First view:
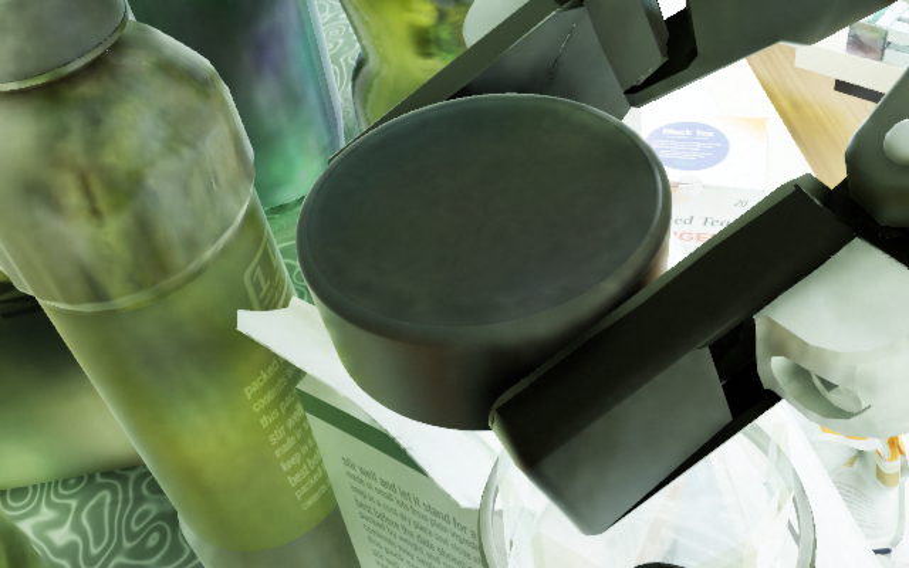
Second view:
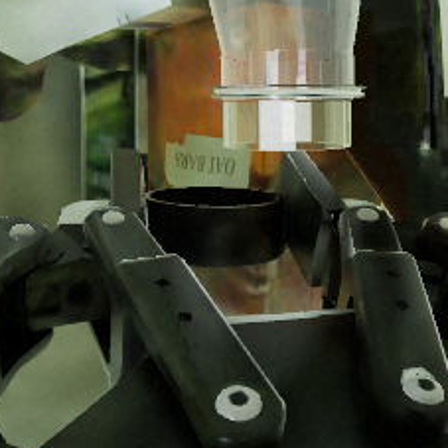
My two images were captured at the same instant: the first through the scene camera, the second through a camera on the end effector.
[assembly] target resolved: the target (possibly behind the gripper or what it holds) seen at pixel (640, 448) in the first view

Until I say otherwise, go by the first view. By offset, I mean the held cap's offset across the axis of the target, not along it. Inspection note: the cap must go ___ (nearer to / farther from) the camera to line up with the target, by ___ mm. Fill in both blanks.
Nearer to, 13 mm

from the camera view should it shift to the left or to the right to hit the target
to the right
